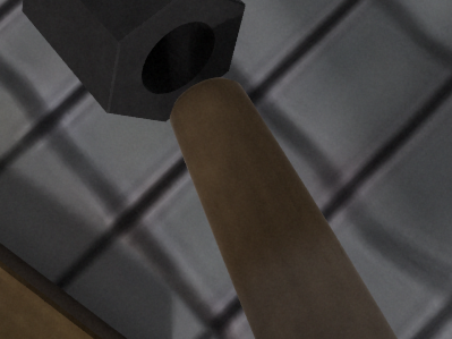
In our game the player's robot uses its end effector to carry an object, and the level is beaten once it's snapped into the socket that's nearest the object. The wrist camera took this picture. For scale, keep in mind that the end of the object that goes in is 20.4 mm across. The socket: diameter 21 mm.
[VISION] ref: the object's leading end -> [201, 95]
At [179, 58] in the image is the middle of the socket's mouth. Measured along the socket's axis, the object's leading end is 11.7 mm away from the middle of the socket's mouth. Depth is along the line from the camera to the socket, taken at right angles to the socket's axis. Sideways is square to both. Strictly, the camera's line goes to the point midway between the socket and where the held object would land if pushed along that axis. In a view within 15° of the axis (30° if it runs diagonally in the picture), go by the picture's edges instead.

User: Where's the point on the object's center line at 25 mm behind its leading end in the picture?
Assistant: [247, 187]

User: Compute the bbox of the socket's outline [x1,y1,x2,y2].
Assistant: [141, 21, 214, 93]

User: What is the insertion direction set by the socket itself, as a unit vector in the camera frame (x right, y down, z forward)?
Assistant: [-0.62, -0.52, 0.58]

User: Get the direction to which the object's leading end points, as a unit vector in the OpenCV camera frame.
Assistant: [-0.43, -0.70, 0.57]

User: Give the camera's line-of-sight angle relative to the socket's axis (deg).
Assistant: 55

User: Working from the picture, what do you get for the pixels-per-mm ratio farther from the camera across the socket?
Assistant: 2.4

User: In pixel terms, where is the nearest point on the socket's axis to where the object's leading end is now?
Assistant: [207, 88]

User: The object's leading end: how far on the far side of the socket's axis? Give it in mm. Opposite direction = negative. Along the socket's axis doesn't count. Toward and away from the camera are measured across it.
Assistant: 0

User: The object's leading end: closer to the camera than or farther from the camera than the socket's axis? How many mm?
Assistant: 0 mm

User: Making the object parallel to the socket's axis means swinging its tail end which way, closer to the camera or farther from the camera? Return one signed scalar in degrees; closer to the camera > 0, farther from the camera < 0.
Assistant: 2

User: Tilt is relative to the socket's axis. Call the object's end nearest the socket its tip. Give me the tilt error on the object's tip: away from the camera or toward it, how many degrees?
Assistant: Toward the camera, 2°

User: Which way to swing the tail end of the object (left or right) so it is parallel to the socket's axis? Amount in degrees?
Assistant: 15° right
